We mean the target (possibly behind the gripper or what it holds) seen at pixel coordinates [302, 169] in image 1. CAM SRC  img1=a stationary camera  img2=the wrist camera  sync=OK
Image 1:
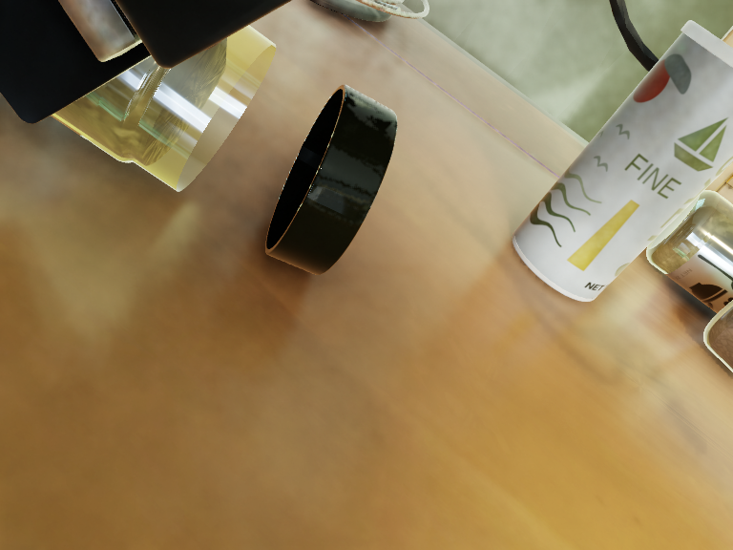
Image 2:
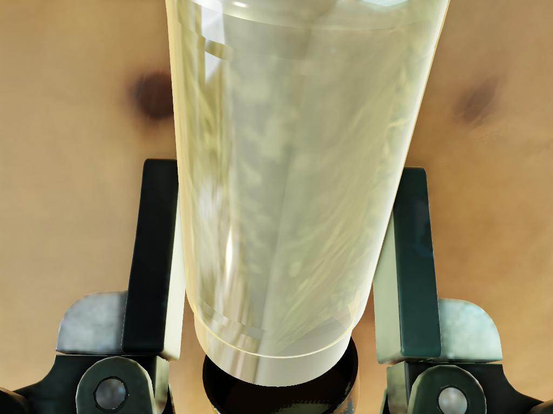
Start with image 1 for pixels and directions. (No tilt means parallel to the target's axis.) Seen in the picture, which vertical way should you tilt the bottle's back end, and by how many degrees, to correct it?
Down, 9.6°
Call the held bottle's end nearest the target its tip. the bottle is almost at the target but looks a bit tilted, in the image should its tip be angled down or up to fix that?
its tip should be angled up.
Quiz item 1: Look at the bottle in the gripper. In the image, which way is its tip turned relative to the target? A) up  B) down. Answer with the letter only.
B
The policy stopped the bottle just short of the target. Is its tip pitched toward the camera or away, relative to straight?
Its tip is pitched toward the camera.
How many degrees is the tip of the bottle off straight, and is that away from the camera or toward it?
7.4°, toward the camera
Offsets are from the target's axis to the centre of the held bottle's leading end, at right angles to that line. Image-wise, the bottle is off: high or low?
High
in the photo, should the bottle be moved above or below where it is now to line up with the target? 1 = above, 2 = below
2
